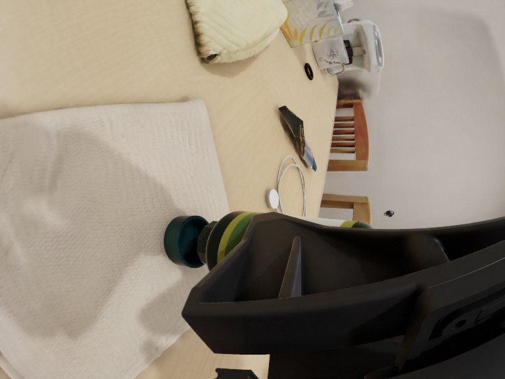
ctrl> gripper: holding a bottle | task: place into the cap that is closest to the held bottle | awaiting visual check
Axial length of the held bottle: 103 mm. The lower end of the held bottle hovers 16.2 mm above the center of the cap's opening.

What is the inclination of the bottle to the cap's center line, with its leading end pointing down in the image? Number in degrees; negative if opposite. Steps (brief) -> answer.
Leading end at [215, 243]
10 mm back along its center line: [225, 246]
If it were straight, that would be at [227, 244]
The difference has a component of 1.8 px down in the image
At about 1.49 px/mm, that's 1.8 / 1.49 = 1.2 mm
Its back end leans asin(1.2 / 10) = 7° that way, so its leading end points up in the image
Answer: -7
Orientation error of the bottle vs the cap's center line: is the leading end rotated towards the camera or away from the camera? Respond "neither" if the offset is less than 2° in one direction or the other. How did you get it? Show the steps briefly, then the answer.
If it were straight, the bottle would be seen about 50° from end-on
It's seen about 43° from end-on
Its back end leans 50 - 43 = 7° towards the camera, so its leading end points away from the camera
Answer: Away
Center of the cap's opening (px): [196, 242]
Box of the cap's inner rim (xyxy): [179, 218, 212, 265]
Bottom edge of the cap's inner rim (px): [195, 265]
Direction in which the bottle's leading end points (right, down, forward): [-0.76, -0.02, 0.65]
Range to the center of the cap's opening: 17.9 cm
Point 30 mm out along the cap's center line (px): [229, 244]
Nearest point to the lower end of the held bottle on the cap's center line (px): [213, 243]
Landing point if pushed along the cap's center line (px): [199, 242]
